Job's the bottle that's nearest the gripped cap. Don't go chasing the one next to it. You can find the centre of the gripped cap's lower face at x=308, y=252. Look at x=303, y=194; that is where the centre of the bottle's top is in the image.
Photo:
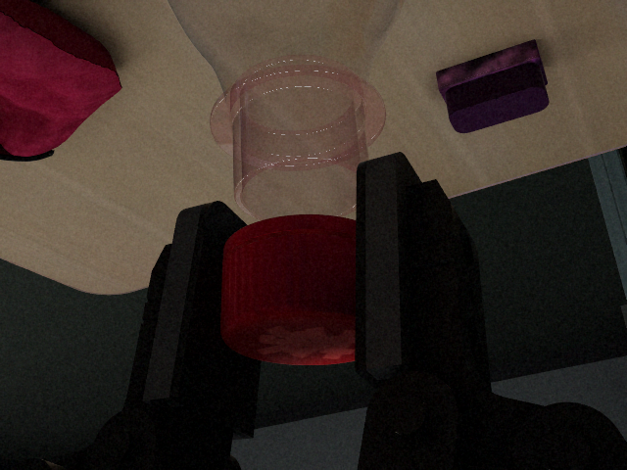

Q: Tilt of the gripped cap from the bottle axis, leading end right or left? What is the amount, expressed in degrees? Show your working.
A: Leading end at x=308, y=252
10 mm back along its center line: x=308, y=307
If it were straight, that would be at x=312, y=307
The difference has a component of 4.0 px left
At about 6.0 px/mm, that's 4.0 / 6.0 = 0.7 mm
Its tail end leans asin(0.7 / 10) = 4° that way, so its leading end points right
=> right, 4°
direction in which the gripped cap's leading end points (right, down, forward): [0.00, -0.90, 0.44]
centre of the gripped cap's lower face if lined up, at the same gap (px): x=307, y=252
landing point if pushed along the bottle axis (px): x=304, y=195
